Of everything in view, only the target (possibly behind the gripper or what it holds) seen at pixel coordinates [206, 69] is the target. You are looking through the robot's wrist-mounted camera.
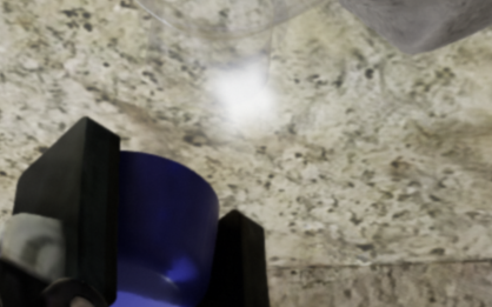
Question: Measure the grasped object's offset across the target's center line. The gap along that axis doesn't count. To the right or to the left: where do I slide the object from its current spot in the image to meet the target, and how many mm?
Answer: To the right, 10 mm
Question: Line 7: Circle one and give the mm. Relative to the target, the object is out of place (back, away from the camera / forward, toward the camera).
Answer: Back, away from the camera, 6 mm
